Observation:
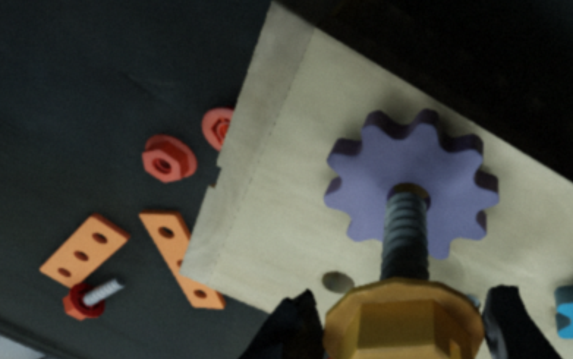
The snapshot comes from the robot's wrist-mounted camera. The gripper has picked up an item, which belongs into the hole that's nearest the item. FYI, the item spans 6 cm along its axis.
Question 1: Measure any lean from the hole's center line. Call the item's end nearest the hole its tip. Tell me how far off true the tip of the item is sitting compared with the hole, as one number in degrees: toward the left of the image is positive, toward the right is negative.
7°
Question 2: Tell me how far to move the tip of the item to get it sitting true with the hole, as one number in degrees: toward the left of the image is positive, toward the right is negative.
-7°
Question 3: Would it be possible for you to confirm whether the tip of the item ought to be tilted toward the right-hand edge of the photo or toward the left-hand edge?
It ought to be tilted toward the right-hand edge.
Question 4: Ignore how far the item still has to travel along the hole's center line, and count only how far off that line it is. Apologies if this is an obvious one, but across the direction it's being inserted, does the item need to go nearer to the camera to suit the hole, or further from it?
further
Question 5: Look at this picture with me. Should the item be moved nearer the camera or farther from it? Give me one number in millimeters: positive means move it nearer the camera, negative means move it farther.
-1.6 mm
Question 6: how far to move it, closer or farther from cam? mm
farther, 1.6 mm
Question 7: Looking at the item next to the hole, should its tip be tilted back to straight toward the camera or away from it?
Its tip should be tilted back toward the camera.
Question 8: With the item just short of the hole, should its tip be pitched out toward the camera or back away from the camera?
Out toward the camera
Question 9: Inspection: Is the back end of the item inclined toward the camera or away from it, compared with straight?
The back end is inclined 4° toward the camera.
